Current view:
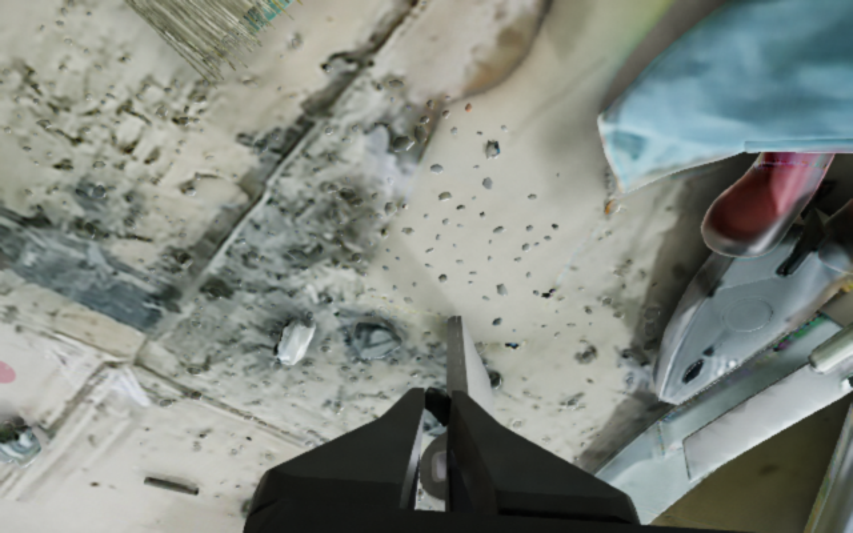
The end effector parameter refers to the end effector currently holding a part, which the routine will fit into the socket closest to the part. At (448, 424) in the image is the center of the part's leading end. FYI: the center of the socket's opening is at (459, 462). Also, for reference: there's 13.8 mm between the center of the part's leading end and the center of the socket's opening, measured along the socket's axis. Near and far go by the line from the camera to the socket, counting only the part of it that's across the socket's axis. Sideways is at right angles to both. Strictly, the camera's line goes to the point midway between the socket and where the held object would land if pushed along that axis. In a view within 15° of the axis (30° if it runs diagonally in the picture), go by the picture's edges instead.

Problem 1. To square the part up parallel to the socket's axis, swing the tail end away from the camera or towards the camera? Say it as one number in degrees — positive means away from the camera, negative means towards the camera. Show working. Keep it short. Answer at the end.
If it were straight, the part would be seen about 41° from end-on
It's seen about 44° from end-on
Its tail end leans 44 - 41 = 3° away from the camera, so its leading end points towards the camera
Answer: -3
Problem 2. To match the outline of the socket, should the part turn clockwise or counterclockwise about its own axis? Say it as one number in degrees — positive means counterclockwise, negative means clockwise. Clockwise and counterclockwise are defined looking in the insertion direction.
3
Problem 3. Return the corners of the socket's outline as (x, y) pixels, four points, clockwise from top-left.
(436, 455), (482, 445), (483, 469), (436, 479)
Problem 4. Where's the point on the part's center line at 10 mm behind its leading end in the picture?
(432, 396)
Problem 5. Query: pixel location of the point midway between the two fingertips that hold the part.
(435, 414)
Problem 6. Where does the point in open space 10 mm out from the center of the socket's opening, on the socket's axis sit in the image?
(446, 437)
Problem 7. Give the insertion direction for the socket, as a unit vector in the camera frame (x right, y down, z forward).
[0.33, 0.71, 0.62]
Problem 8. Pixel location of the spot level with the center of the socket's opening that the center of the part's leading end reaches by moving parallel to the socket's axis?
(466, 458)
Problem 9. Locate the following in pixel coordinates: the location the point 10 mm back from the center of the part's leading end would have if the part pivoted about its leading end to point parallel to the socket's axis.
(433, 397)
